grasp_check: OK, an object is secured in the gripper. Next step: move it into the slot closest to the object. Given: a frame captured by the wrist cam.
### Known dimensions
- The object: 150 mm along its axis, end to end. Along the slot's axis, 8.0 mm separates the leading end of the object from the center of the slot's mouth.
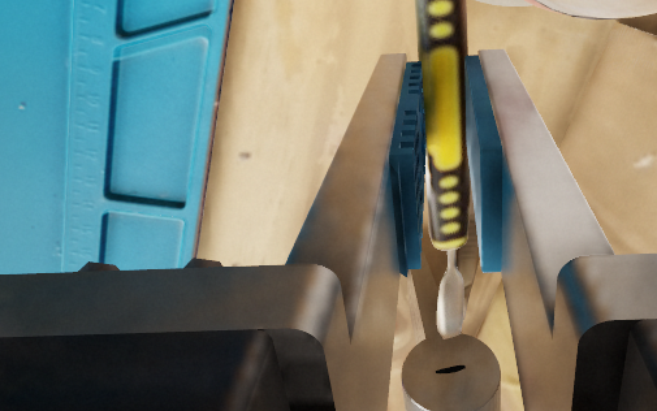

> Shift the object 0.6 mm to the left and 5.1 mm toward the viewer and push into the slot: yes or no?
No. Swing the object's tail end 3° away from the viewer, pivoting on its leading end. Then make that move, and guide it straight in.
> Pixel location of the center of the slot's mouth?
(450, 370)
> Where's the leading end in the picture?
(451, 336)
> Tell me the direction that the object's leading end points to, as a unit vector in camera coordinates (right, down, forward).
[0.04, 0.88, 0.47]
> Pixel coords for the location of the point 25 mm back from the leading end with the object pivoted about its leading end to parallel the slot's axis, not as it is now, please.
(447, 270)
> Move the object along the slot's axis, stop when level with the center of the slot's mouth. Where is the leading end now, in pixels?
(452, 356)
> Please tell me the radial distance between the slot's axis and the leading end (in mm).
5.1
